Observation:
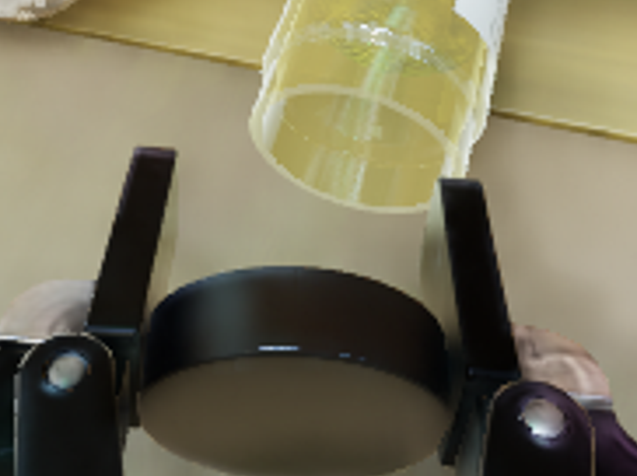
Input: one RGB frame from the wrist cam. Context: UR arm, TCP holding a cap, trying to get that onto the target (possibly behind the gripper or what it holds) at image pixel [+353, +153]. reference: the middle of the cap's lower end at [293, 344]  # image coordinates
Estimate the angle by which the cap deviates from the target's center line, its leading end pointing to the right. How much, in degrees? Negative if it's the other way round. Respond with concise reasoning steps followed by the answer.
Leading end at [293, 344]
10 mm back along its center line: [292, 412]
If it were straight, that would be at [273, 411]
The difference has a component of 18.4 px to the right
At about 7.24 px/mm, that's 18.4 / 7.24 = 2.5 mm
Its rear end leans asin(2.5 / 10) = 14° that way, so its leading end points to the left
Answer: -14

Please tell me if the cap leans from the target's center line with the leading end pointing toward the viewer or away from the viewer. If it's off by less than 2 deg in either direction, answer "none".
Away

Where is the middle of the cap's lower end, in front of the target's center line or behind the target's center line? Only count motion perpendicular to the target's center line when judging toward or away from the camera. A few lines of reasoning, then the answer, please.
Leading end at [293, 344], target at [353, 153]
Gap along the axis ≈ 36.3 mm
Pushed straight on, it lands at [352, 144]
Its miss has a component of 8.2 px toward the viewer
Scale that way ≈ 3.03 px/mm
Offset = 8.2 / 3.03 = 2.7 mm
Answer: In front
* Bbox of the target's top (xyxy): [249, 84, 464, 212]
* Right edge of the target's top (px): [462, 187]
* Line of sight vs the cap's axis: 64 deg
